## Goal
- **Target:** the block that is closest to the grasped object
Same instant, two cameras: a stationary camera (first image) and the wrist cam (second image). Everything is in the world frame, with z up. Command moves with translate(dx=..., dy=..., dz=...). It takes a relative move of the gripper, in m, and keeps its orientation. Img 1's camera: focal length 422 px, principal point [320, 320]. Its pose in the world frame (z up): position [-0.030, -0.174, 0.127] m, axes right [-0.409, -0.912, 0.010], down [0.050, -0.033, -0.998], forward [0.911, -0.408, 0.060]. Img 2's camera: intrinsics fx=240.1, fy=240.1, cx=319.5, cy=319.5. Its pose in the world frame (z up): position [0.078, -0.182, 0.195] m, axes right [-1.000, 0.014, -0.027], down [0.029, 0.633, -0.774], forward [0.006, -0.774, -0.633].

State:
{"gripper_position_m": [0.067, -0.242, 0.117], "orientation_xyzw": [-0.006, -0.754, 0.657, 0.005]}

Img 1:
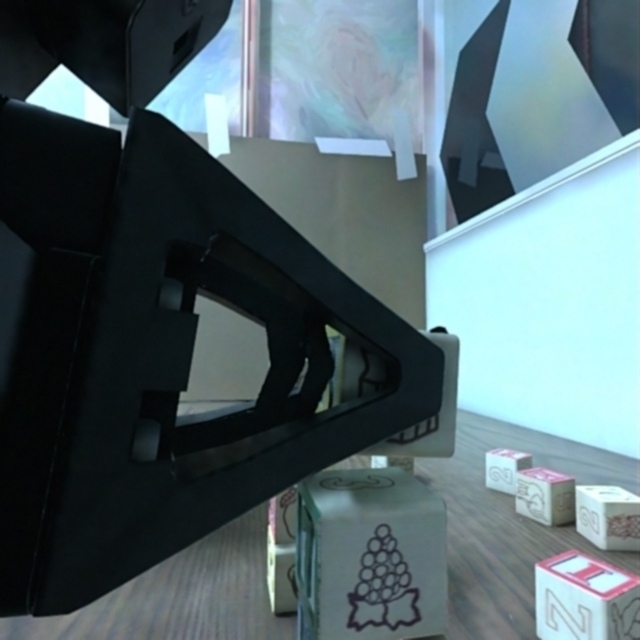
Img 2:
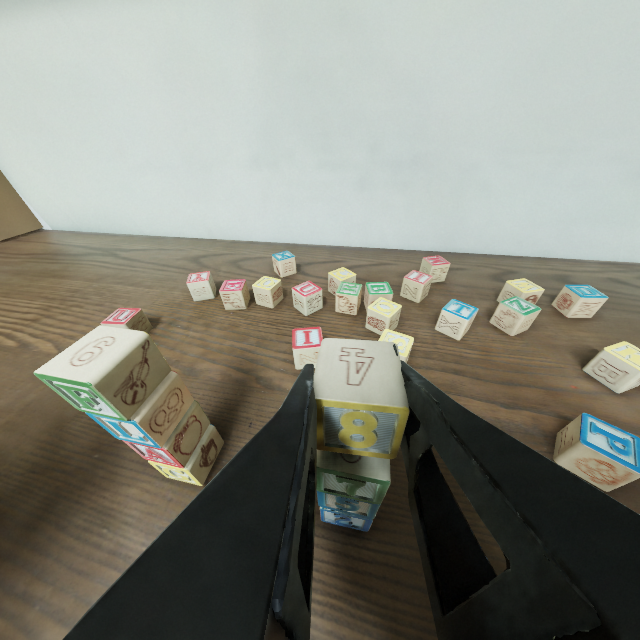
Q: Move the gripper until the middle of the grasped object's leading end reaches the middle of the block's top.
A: translate(dx=0.000, dy=0.002, dz=-0.009)

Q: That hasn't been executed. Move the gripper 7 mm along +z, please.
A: translate(dx=0.000, dy=0.000, dz=0.007)
